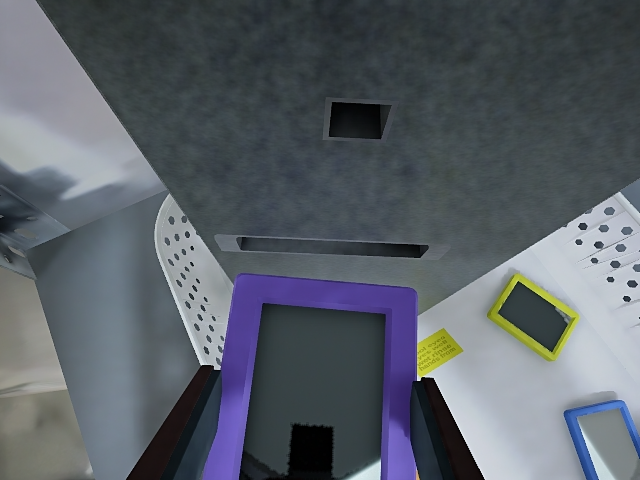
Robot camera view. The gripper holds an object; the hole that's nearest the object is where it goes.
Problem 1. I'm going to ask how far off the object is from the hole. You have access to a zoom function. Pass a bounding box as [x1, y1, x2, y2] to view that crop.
[140, 120, 500, 480]
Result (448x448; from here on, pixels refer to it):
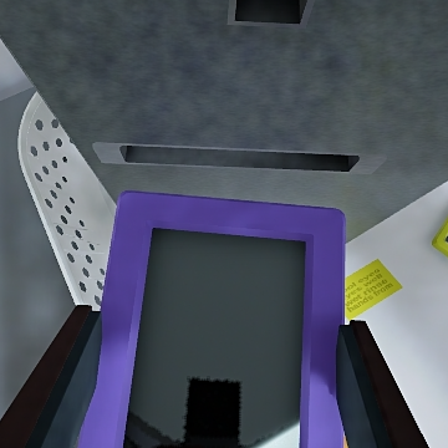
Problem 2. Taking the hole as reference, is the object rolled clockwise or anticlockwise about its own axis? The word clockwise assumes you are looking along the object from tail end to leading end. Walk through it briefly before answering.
Across its leading end, its midline runs from (122, 192) to (341, 211)
Matched to the hole, that would run from (122, 191) to (341, 212)
So it's rolled about 2° anticlockwise
Answer: anticlockwise
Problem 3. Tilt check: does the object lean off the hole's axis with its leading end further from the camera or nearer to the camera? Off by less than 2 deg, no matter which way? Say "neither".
neither
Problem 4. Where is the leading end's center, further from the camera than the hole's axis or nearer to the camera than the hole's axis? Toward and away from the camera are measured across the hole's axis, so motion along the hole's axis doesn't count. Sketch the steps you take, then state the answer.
Leading end at (231, 201), hole at (239, 159)
Gap along the axis ≈ 11.6 mm
Pushed straight in, it lands at (232, 167)
Its miss has a component of 8.4 px further from the camera
Scale that way ≈ 0.99 px/mm
Offset = 8.4 / 0.99 = 8.5 mm
Answer: further
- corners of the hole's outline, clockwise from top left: (117, 145), (363, 155), (348, 171), (125, 162)
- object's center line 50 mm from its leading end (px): (217, 371)
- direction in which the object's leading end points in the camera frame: [0.09, -0.94, 0.33]
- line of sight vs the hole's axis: 71 deg
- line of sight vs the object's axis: 77 deg
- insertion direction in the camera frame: [0.03, -0.94, 0.34]
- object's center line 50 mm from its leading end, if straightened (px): (227, 372)
